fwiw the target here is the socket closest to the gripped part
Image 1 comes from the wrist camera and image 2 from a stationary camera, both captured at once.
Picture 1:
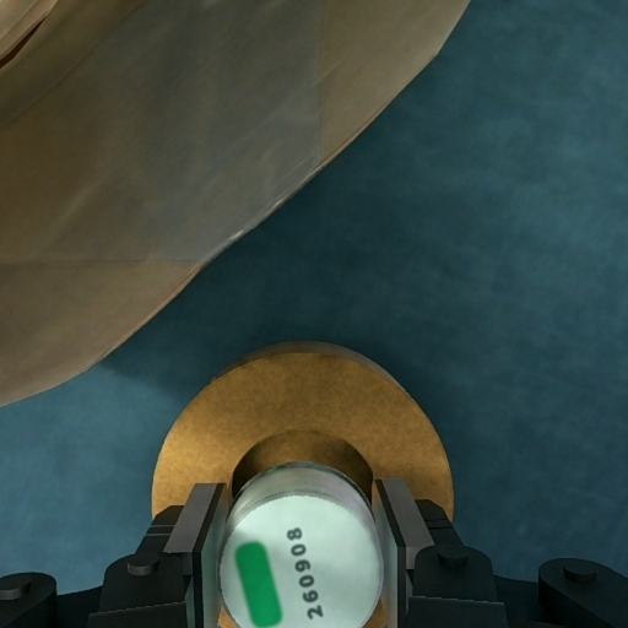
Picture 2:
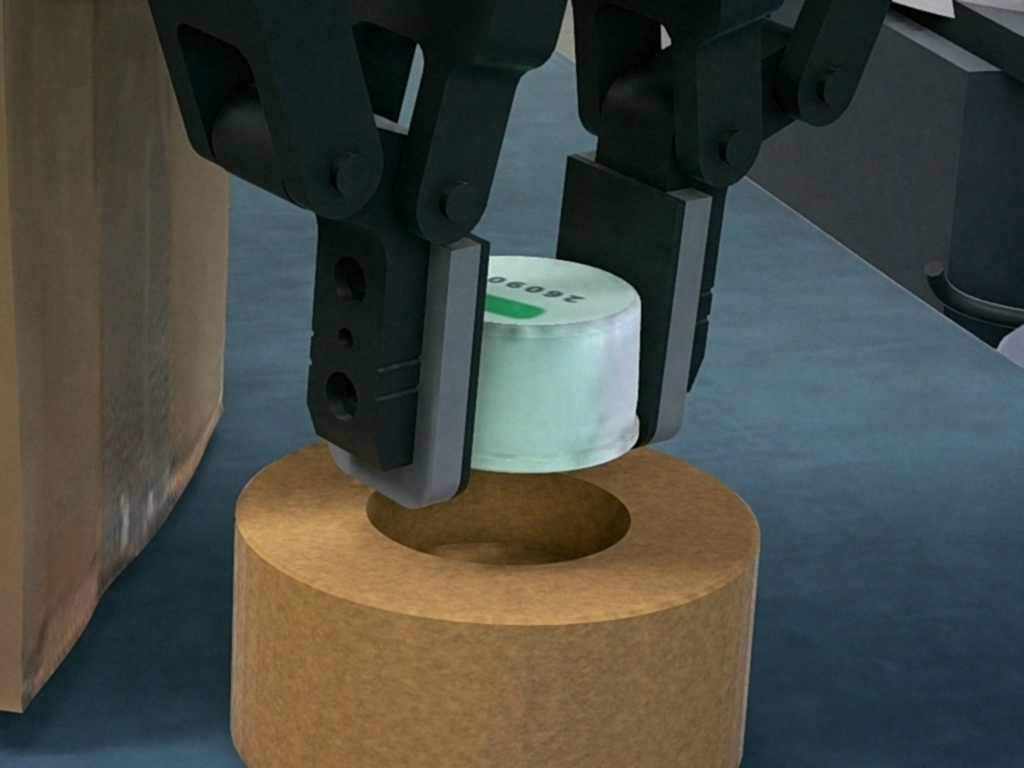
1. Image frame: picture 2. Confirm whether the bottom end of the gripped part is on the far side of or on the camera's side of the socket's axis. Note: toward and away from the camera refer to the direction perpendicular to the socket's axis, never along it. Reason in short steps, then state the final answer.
Picture 2: leading end at (514, 430), socket at (498, 512)
Picture 1: leading end at (300, 536), socket at (302, 503)
Let g be the gap along the axis, d the offset away from picture 2's camera, and s the offset to the right in picture 2
s ≈ 1.6 mm
In picture 2 it looks 11.3 mm out along the axis: 0.93 g + 0.38 d = 11.3
In picture 1 it looks 6.9 mm out along the axis: 0.32 g - 0.72 d + 0.61 s = 6.9
Solving: g = 13.1 mm, d = -2.4 mm
So: camera's side

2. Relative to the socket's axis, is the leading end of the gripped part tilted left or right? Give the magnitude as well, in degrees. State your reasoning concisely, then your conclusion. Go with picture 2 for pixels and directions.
Leading end at (514, 430)
20 mm back along its center line: (521, 290)
If it were straight, that would be at (522, 291)
The difference has a component of 0.8 px left
At about 7.45 px/mm, that's 0.8 / 7.45 = 0.1 mm
Its back end leans asin(0.1 / 20) = 0° that way
So: 0°
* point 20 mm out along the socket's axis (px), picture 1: (302, 535)
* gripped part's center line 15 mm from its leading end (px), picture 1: (300, 563)
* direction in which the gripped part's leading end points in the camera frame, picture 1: [-0.01, -0.04, 1.00]
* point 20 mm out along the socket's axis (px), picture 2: (505, 377)
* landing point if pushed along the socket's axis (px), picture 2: (509, 520)
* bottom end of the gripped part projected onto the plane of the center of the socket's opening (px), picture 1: (301, 515)
